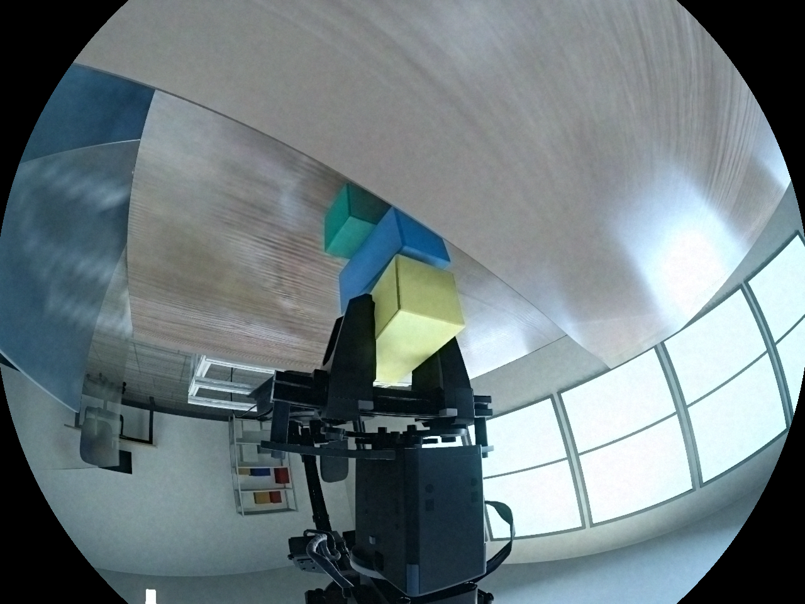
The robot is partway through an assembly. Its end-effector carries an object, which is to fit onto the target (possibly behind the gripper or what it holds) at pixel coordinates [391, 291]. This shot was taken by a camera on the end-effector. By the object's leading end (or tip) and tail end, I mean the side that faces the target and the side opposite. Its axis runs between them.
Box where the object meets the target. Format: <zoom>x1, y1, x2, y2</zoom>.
<zoom>340, 200, 520, 380</zoom>
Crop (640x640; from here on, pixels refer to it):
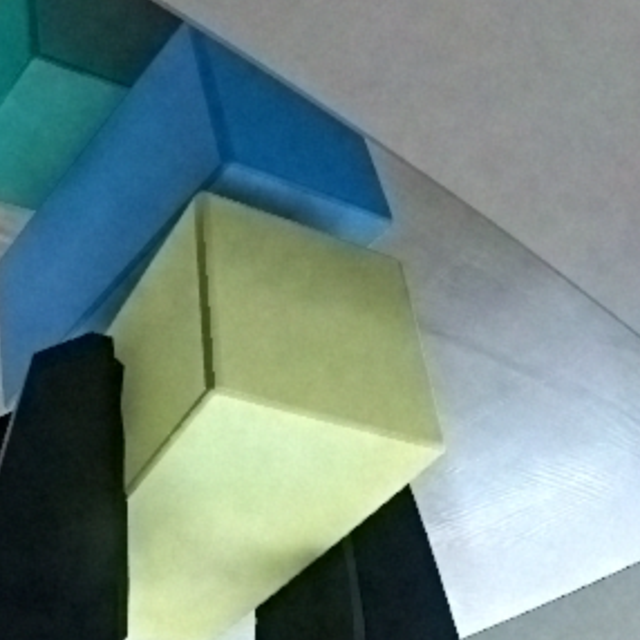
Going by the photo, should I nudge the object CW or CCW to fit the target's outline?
Nudge it 8° CW.
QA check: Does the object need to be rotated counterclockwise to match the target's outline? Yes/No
No
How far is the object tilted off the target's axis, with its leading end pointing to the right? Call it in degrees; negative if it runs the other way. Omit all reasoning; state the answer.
7
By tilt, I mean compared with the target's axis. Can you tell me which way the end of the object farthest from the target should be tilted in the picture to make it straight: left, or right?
Right
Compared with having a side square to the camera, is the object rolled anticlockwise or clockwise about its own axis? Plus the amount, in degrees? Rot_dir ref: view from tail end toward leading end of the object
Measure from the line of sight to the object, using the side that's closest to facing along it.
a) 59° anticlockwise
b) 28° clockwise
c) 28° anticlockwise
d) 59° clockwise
b
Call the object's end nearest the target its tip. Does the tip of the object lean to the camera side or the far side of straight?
It leans to the far side, by 8°.
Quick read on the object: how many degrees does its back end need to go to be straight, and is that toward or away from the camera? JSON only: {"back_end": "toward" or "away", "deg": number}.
{"back_end": "away", "deg": 8}
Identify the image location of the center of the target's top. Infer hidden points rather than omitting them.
[184, 324]
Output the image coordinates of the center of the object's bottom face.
[190, 370]
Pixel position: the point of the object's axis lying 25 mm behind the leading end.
[199, 533]
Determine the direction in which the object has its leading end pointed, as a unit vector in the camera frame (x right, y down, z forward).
[-0.06, -0.79, 0.62]
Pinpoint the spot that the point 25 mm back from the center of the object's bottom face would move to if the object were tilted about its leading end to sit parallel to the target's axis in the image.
[225, 541]
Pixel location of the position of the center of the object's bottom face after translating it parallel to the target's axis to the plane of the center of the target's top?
[181, 323]
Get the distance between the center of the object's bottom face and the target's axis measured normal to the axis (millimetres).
0 mm
